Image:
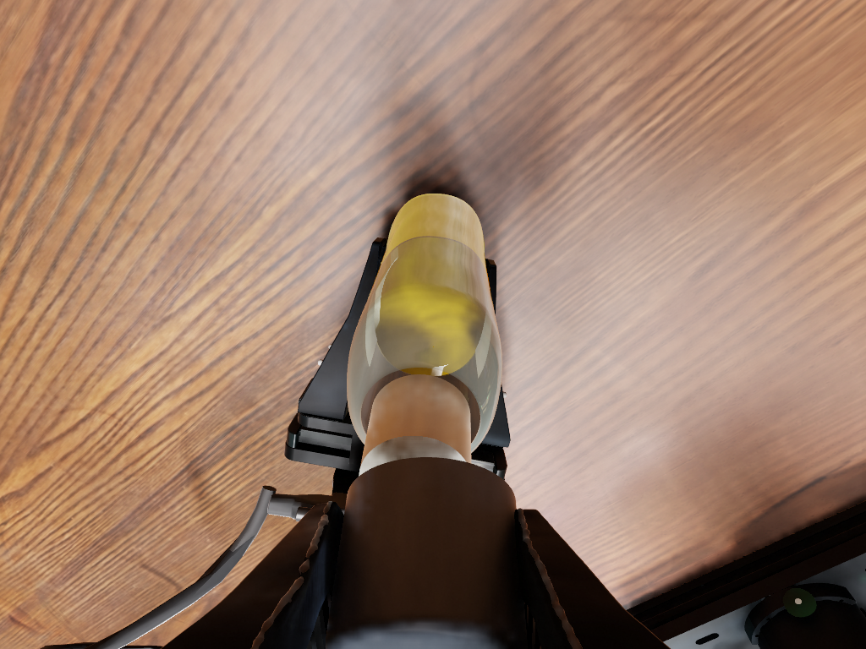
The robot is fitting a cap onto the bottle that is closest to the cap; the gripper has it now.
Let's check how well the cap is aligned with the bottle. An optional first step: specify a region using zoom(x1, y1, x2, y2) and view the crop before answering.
zoom(230, 239, 640, 649)
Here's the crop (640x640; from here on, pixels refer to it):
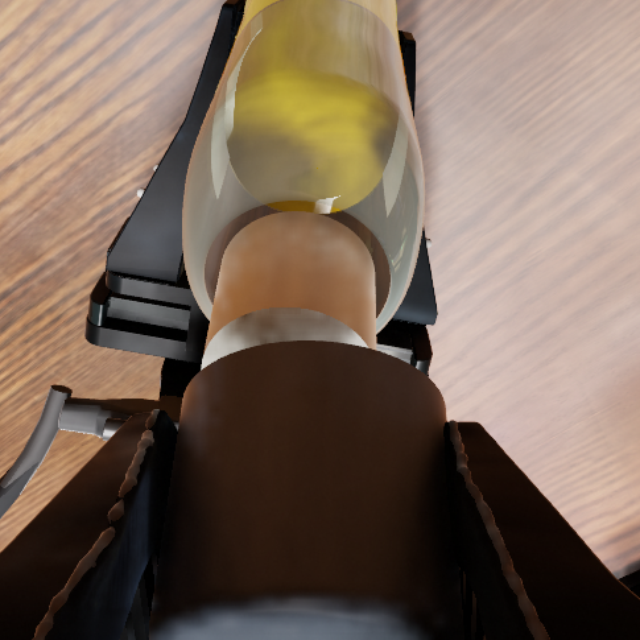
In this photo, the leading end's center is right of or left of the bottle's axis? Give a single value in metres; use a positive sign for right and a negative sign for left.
0.0037
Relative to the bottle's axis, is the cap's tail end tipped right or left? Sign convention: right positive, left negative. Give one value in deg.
1
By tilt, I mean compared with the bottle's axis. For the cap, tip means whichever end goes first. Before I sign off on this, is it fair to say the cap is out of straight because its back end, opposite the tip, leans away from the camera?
Yes
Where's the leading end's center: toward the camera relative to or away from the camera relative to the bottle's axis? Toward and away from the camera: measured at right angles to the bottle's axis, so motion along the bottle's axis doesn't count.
Toward
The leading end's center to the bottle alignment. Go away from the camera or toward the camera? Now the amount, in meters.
0.0113 m away
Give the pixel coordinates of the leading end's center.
(313, 415)
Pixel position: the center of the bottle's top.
(288, 381)
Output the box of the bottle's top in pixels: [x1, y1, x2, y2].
[201, 312, 376, 444]
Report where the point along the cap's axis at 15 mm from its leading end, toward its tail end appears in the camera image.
(309, 543)
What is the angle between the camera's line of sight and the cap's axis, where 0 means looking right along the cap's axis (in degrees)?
61
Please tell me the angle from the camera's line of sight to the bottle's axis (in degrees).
44
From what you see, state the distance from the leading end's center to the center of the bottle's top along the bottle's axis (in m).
0.0169
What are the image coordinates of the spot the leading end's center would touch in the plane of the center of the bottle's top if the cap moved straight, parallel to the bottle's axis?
(318, 323)
